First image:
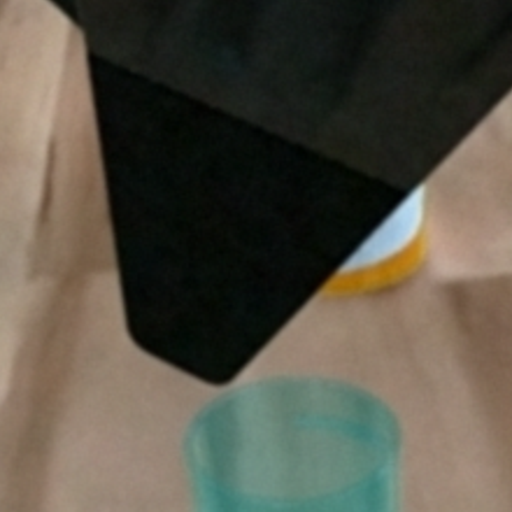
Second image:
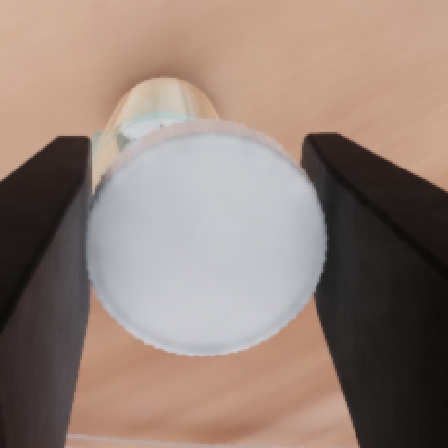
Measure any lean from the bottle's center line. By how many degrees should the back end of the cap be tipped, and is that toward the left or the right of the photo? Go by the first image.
5°, toward the left.
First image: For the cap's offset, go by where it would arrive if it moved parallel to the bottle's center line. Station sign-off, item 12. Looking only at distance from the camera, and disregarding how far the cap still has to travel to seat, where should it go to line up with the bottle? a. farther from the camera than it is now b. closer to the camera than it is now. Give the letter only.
b
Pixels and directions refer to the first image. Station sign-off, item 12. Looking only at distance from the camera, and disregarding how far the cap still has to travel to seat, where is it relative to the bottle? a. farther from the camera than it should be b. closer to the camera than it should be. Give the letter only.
a
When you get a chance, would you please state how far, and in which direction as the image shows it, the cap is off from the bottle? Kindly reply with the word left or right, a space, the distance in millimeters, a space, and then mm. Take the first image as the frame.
right 1.2 mm
